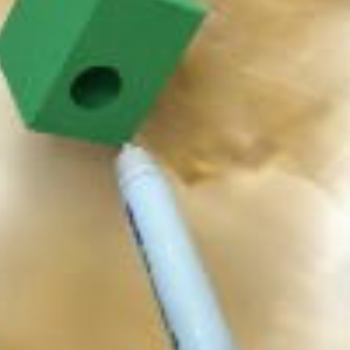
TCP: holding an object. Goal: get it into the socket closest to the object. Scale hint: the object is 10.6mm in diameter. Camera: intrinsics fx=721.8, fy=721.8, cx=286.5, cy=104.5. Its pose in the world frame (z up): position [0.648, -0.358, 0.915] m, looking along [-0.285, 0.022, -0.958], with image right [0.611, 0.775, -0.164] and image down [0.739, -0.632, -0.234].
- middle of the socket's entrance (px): (96, 88)
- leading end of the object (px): (125, 143)
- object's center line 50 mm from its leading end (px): (186, 302)
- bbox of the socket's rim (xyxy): [70, 66, 121, 109]
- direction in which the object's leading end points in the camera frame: [-0.39, -0.57, 0.72]
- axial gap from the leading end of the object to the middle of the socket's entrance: 21.0 mm
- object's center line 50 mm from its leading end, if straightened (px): (213, 299)
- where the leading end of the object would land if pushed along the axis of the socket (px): (98, 94)
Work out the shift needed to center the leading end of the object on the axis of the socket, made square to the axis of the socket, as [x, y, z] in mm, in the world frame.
[-0.8, 0.9, 1.8]
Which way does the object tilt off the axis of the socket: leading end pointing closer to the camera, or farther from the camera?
farther
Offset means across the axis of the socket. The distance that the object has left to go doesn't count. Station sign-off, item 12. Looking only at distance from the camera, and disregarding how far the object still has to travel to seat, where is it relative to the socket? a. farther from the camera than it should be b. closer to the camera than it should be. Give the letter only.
a
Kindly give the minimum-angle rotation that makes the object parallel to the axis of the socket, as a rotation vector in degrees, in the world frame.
[-2, 5, 4]
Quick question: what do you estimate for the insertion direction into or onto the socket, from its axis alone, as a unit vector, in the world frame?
[-0.91, 0.00, -0.41]
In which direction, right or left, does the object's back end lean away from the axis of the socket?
left
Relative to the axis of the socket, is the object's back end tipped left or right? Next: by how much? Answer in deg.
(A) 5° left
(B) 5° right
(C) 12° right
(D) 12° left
A
